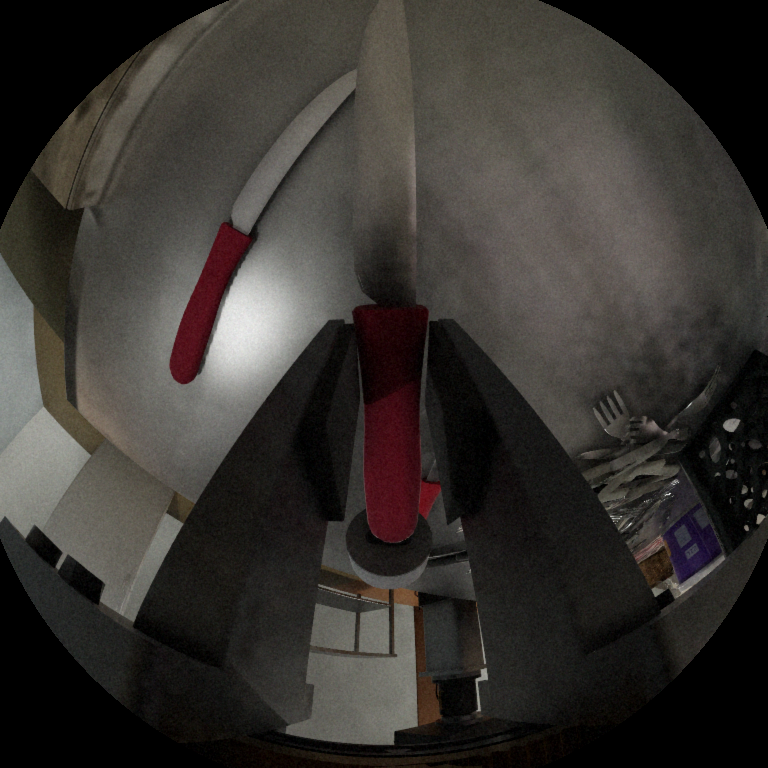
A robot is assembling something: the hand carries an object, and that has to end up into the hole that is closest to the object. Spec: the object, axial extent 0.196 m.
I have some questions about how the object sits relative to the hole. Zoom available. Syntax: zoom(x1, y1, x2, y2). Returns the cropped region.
zoom(360, 420, 520, 580)
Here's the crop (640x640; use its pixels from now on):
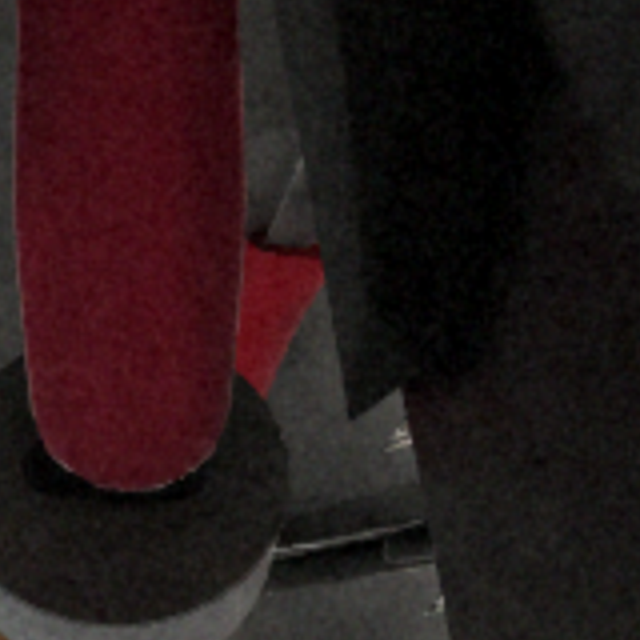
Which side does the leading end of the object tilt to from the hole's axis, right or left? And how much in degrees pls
0°
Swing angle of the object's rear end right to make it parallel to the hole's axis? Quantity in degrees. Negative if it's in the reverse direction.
0
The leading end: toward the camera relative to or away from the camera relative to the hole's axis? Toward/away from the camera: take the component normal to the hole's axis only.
Toward
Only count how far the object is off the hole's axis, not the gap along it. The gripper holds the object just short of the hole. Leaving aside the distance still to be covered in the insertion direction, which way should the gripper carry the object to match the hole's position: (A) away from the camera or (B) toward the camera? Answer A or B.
A
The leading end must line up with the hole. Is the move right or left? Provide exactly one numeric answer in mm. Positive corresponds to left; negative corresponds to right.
1.5
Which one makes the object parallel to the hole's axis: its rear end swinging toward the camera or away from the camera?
Toward
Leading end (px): [130, 472]
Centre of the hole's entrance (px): [116, 468]
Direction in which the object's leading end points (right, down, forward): [0.02, 0.87, 0.50]
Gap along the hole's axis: 4.3 mm
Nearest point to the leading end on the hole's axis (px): [116, 452]
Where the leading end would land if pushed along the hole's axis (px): [129, 488]
